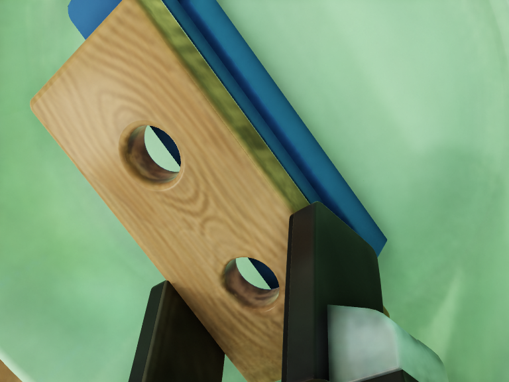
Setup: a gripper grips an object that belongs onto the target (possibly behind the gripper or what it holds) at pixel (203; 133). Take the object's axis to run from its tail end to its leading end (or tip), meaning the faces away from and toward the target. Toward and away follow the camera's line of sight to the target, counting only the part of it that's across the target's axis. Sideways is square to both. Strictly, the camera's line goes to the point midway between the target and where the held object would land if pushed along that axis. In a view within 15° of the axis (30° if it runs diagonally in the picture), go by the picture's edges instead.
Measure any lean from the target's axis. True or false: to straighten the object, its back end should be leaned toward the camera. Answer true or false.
false
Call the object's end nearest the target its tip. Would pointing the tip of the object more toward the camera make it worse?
No
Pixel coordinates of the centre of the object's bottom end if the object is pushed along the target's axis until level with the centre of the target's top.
(229, 191)
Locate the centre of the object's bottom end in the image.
(216, 202)
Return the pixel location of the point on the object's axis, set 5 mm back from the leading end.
(207, 211)
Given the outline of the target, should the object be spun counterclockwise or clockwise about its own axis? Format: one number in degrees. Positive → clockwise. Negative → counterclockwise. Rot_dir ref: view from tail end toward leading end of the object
-2
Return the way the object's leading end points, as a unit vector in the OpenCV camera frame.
[0.35, -0.40, 0.84]
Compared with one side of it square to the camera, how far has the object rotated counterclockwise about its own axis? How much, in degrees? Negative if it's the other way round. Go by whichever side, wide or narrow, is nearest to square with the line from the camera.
-11
